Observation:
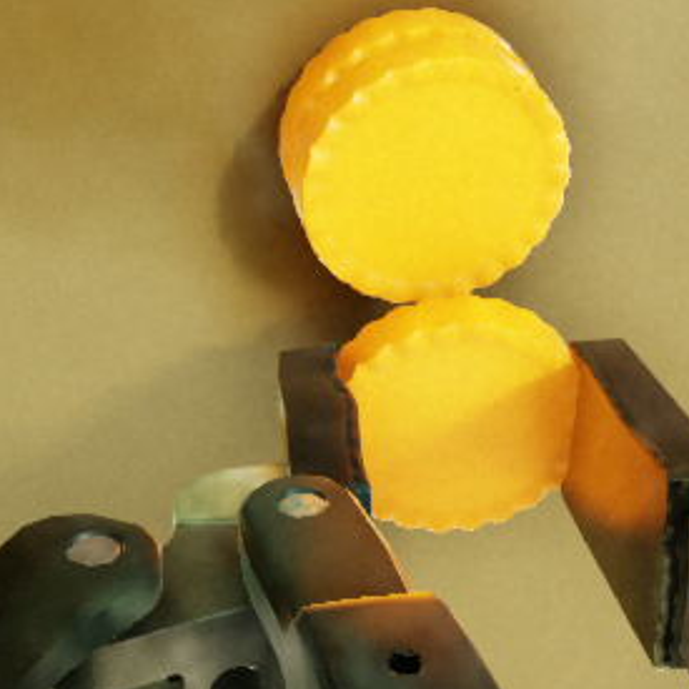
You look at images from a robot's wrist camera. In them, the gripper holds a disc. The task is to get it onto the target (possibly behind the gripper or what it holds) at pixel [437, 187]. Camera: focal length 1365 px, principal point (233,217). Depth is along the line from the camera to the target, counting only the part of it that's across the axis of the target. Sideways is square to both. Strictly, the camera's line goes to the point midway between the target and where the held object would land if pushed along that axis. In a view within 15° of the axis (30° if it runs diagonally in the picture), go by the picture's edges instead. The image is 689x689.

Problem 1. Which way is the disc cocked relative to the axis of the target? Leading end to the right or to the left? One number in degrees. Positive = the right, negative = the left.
7
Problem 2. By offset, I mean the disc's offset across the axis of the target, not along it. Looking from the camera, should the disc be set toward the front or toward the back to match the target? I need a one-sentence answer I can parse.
It should be set toward the front.
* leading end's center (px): (447,399)
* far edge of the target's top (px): (489,287)
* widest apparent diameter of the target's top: 280 px
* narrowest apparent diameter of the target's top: 233 px
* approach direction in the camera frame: [-0.16, -0.48, 0.86]
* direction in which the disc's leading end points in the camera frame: [-0.03, -0.51, 0.86]
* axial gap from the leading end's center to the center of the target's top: 2.7 mm
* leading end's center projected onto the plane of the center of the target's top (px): (441,387)
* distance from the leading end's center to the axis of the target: 28.6 mm
